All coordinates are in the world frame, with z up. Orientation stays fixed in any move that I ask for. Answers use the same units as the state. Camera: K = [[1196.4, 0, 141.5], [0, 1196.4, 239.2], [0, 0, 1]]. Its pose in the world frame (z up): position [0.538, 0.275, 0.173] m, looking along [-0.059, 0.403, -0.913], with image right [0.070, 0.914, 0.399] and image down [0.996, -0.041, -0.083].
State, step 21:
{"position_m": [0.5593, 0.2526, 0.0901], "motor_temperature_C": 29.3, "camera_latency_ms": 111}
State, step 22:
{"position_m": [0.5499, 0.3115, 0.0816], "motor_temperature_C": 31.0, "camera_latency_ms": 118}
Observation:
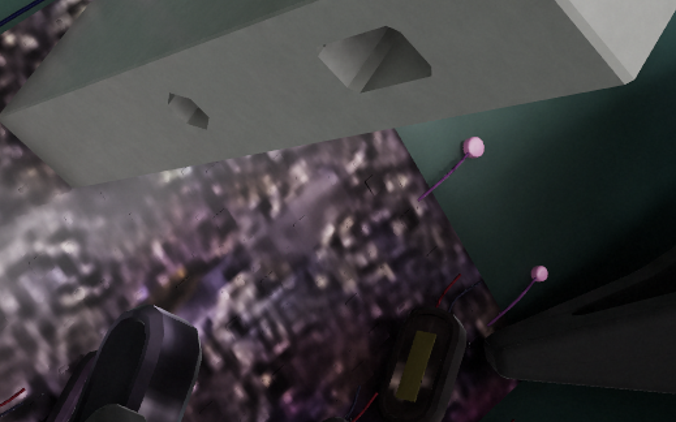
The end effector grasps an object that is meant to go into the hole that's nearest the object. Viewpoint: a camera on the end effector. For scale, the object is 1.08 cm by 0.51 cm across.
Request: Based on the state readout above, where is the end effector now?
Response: [0.5499, 0.3115, 0.0816]
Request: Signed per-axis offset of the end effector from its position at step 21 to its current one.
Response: [-0.0094, 0.0589, -0.0085]
